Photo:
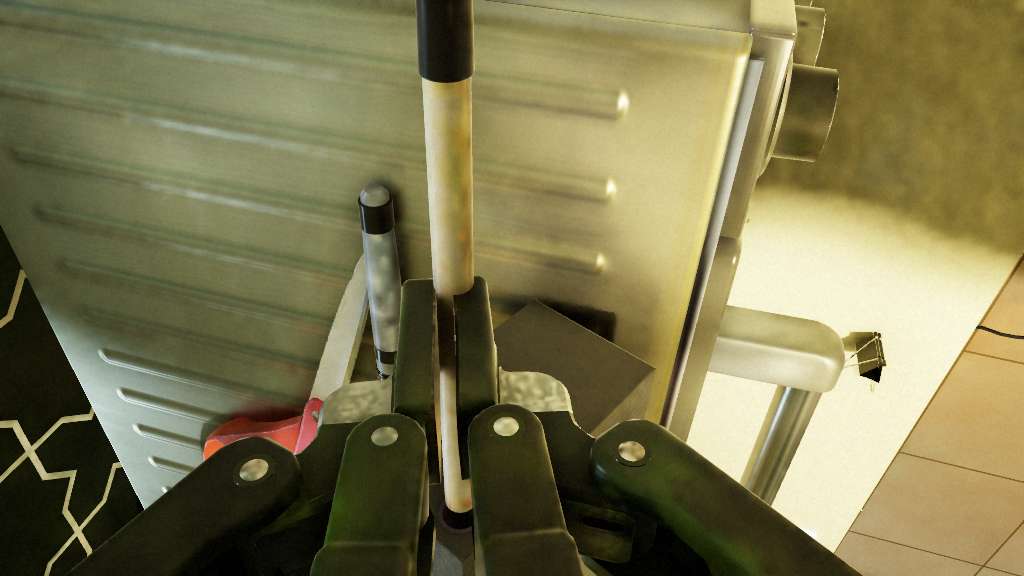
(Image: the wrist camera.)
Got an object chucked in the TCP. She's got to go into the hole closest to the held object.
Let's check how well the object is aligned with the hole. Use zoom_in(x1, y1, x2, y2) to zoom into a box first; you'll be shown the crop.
zoom_in(380, 440, 490, 550)
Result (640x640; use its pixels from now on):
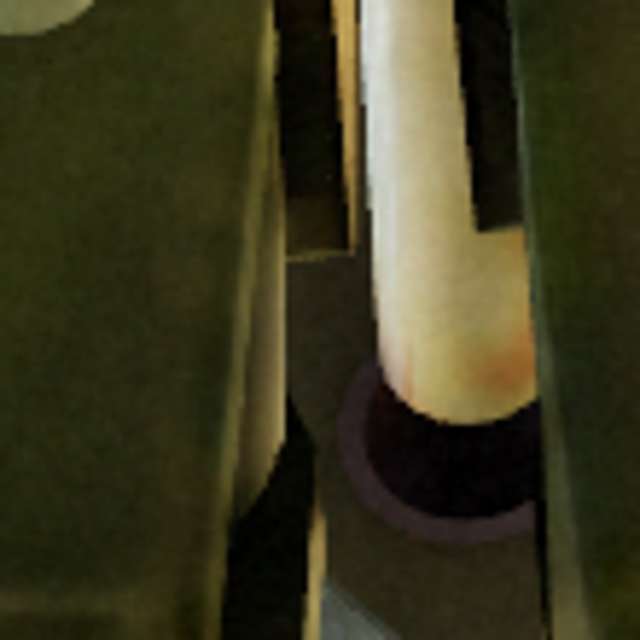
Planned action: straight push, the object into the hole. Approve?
Yes. It's lined up and straight, so slide it straight in.
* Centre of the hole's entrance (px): [467, 427]
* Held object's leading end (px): [469, 351]
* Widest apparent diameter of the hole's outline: 208 px
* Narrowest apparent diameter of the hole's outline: 181 px
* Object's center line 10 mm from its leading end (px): [465, 208]
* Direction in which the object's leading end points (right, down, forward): [-0.02, 0.79, 0.61]
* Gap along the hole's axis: 6.4 mm
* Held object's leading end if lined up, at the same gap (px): [466, 345]
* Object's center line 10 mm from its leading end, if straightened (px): [467, 214]
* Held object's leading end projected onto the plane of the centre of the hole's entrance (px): [471, 433]
